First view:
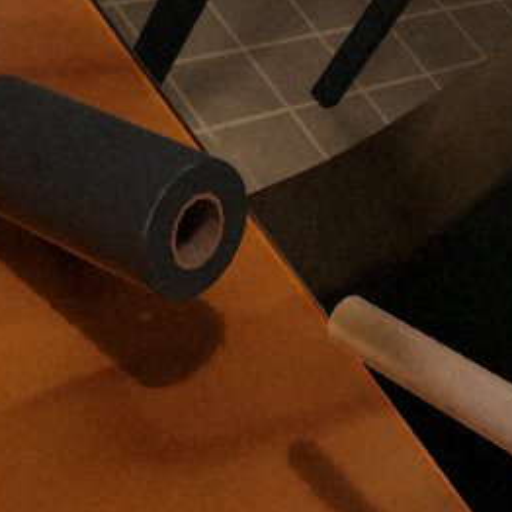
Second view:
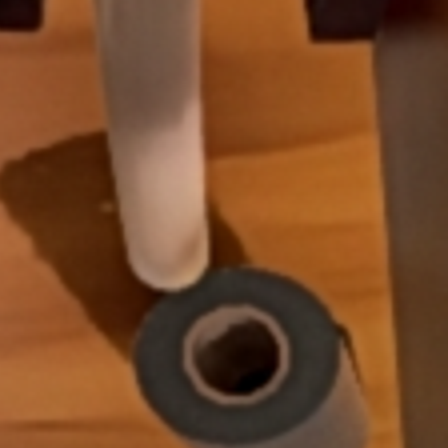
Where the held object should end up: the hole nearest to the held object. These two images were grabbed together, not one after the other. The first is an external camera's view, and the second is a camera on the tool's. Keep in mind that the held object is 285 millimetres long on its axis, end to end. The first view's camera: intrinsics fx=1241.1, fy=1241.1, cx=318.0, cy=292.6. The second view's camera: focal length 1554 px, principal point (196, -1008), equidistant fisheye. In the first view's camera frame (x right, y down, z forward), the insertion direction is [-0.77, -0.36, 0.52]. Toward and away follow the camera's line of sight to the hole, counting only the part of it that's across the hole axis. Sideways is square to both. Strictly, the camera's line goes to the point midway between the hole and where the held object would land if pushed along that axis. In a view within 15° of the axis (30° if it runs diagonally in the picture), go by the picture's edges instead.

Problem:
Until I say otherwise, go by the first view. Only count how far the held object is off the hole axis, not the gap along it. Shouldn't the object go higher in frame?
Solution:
Yes
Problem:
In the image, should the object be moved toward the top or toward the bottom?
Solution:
Top
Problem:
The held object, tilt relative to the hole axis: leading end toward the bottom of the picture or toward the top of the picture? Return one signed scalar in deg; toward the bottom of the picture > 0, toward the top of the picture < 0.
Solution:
-4
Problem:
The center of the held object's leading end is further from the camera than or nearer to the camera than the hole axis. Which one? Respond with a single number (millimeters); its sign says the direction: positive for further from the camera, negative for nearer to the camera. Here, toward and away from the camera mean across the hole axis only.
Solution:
5.2
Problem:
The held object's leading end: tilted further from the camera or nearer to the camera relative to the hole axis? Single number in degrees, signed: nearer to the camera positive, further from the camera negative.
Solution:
-7
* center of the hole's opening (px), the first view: (198, 231)
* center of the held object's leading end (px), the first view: (344, 319)
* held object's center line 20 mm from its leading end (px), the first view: (434, 371)
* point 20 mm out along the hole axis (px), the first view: (285, 271)
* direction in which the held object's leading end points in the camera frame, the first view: [-0.68, -0.38, 0.63]
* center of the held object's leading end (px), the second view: (168, 255)
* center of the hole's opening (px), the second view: (236, 354)
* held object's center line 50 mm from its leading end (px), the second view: (152, 90)
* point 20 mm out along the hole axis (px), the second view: (212, 317)
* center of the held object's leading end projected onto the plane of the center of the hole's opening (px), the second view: (209, 321)
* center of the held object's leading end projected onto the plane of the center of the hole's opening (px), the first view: (207, 255)
